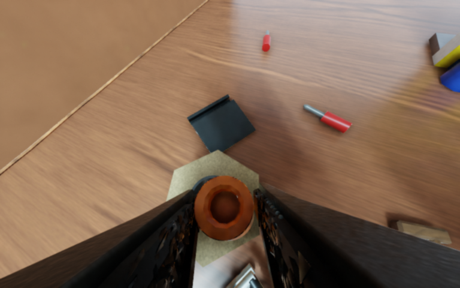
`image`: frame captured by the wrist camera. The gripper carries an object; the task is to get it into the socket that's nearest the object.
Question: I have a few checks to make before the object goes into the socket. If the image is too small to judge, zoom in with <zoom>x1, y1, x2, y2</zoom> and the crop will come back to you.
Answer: <zoom>150, 128, 310, 288</zoom>
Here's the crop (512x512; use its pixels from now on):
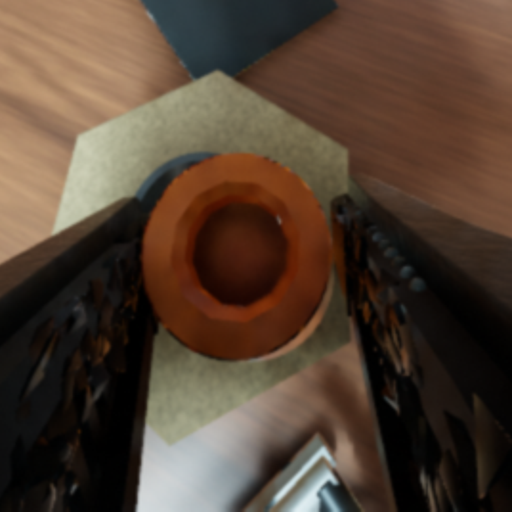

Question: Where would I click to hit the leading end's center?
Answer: (252, 263)

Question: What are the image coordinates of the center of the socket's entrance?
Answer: (197, 225)

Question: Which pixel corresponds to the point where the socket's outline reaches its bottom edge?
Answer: (193, 300)

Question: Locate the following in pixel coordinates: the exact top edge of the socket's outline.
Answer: (200, 160)

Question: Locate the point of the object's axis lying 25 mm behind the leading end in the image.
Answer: (237, 249)

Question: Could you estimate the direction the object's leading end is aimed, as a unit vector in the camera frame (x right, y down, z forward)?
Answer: [0.07, 0.48, 0.88]

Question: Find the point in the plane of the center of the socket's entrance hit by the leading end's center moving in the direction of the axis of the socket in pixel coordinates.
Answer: (260, 269)

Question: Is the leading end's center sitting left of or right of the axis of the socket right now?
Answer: right

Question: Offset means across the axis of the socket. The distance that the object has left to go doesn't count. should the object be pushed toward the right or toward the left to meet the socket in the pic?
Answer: toward the left

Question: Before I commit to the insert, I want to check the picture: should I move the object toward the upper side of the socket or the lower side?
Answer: Move it toward the upper side in the picture.

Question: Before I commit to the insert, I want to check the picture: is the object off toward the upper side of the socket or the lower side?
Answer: It's off toward the lower side in the picture.

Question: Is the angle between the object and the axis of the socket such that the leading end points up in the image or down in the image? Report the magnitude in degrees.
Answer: down, 1°
